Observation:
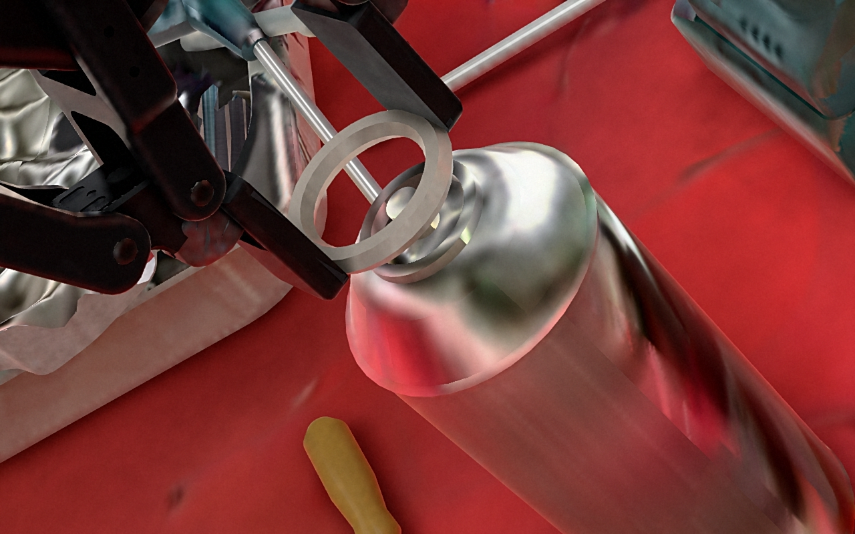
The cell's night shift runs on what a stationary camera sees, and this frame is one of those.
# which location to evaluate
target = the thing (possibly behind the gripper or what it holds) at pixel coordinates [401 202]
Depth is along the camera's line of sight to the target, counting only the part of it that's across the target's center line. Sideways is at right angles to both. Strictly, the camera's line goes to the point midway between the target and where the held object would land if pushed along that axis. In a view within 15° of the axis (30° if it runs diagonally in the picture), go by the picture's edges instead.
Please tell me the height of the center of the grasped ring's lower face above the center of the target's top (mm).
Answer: 4 mm

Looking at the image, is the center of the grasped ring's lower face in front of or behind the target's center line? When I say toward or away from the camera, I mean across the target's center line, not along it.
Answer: Behind

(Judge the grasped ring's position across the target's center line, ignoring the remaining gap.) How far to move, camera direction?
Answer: 2 mm toward the camera.

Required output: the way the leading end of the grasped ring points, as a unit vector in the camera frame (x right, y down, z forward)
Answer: [0.54, 0.53, 0.66]

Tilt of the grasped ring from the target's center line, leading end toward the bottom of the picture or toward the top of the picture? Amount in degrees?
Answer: Down, 1 degree

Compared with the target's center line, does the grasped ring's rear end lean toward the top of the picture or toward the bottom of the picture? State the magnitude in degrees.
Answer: Up, 1 degree

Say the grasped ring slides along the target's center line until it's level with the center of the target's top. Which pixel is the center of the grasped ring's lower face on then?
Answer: [386, 208]

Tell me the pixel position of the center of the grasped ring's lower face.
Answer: [376, 198]

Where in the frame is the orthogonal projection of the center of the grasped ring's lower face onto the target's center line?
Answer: [391, 192]

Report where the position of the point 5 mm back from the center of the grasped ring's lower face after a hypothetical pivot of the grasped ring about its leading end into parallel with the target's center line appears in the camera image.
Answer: [362, 185]
